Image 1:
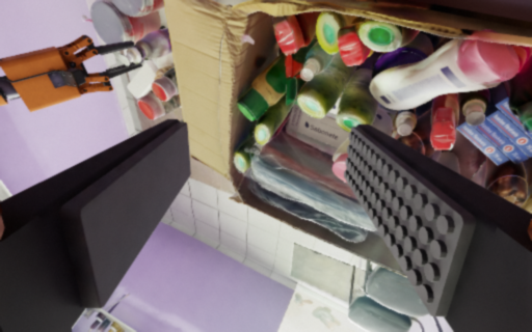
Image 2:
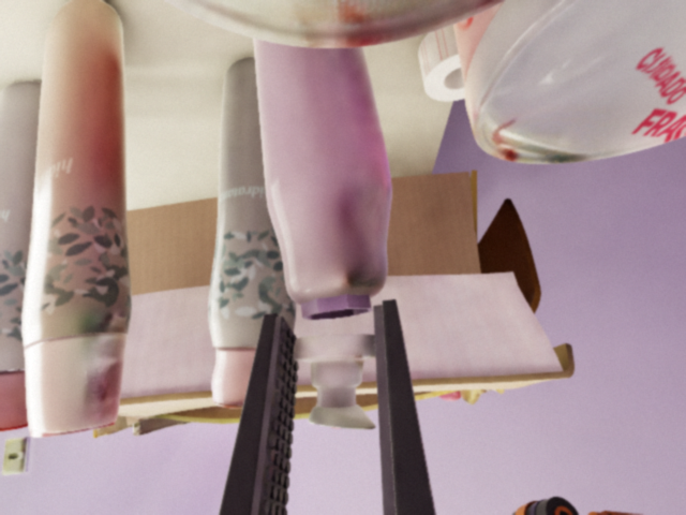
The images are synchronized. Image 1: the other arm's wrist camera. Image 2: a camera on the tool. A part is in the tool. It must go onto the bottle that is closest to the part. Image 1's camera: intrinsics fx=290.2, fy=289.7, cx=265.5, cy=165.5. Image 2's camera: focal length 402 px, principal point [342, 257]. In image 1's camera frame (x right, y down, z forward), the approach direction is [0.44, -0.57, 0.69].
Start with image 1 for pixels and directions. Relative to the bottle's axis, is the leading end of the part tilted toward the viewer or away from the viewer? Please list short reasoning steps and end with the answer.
If it were straight, the part would be seen about 52° from end-on
It's seen about 56° from end-on
Its tail end leans 56 - 52 = 4° away from the viewer, so its leading end points toward the viewer
=> Toward
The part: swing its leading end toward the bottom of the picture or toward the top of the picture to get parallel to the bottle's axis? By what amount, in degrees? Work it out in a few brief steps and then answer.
Leading end at [135, 54]
20 mm back along its center line: [127, 58]
If it were straight, that would be at [127, 57]
The difference has a component of 0.6 px toward the bottom of the picture
At about 0.6 px/mm, that's 0.6 / 0.6 = 1.0 mm
Its tail end leans asin(1.0 / 20) = 3° that way, so its leading end points toward the top of the picture
=> Down, 3°
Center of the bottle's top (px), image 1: [138, 52]
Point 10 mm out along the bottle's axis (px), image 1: [134, 54]
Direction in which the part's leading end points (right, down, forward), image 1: [0.48, -0.62, 0.63]
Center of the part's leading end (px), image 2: [339, 337]
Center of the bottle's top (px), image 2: [338, 314]
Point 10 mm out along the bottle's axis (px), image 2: [341, 342]
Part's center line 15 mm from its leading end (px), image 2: [340, 381]
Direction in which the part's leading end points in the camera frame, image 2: [-0.03, -0.96, 0.29]
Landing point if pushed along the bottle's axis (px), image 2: [336, 314]
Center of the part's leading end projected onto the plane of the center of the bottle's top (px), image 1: [138, 53]
